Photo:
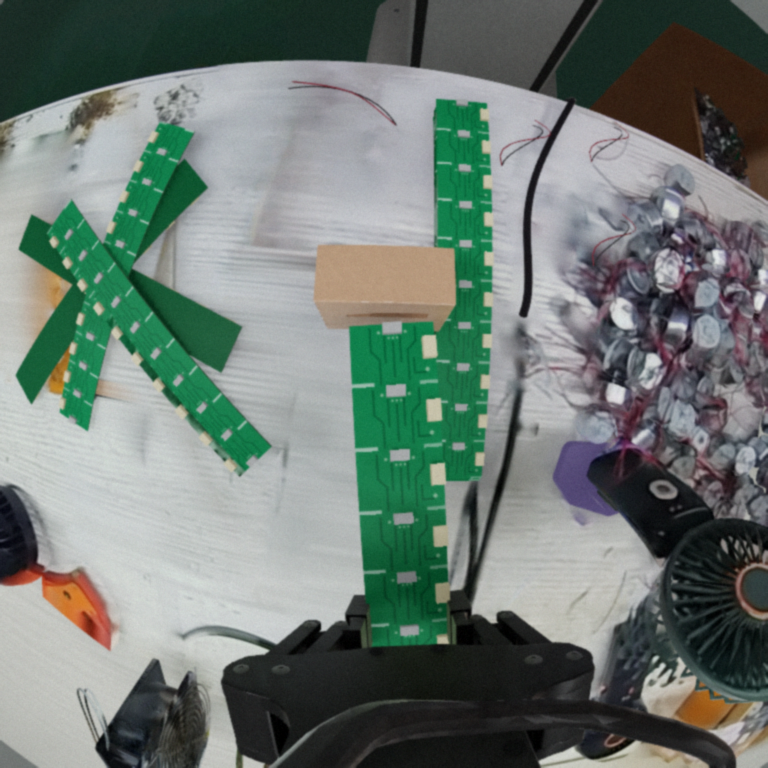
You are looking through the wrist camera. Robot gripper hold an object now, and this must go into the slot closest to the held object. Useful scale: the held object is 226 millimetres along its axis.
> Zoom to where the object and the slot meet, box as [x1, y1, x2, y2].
[150, 220, 610, 680]
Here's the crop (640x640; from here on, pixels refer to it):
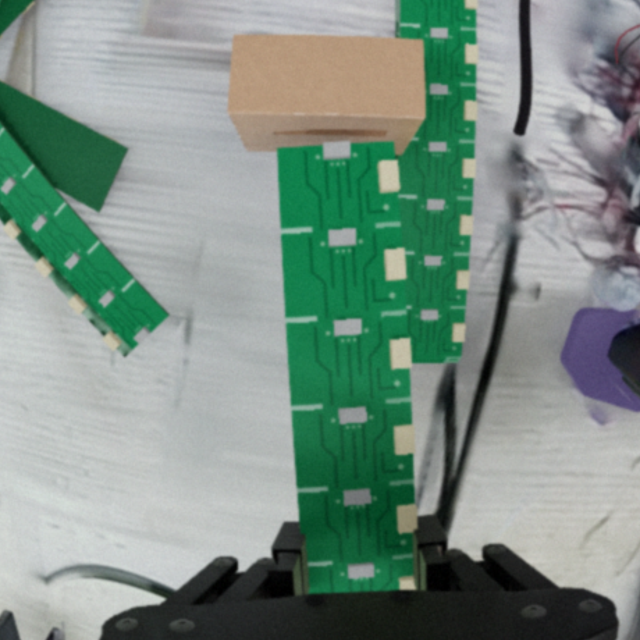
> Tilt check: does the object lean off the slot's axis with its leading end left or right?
left
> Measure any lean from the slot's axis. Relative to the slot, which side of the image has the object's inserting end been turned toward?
Left
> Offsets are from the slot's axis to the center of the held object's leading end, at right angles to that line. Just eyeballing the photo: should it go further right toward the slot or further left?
It should go further left.
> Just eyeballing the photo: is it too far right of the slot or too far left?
It's too far right.
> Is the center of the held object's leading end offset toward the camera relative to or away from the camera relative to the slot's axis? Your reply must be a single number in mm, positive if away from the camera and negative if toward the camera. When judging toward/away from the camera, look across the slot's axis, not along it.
-18.9
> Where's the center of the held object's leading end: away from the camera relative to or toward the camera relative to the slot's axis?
toward
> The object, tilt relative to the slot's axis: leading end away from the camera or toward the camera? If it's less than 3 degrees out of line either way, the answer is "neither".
neither
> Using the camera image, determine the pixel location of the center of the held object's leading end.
[335, 143]
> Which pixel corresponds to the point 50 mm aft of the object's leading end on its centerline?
[348, 338]
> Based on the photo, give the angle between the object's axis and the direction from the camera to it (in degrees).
74 degrees
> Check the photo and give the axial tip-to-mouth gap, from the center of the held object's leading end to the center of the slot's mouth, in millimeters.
8.6 mm
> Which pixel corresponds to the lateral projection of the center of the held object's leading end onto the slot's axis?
[328, 160]
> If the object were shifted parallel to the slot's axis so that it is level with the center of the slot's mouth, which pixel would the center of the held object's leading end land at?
[336, 111]
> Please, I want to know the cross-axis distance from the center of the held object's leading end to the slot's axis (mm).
19.0 mm
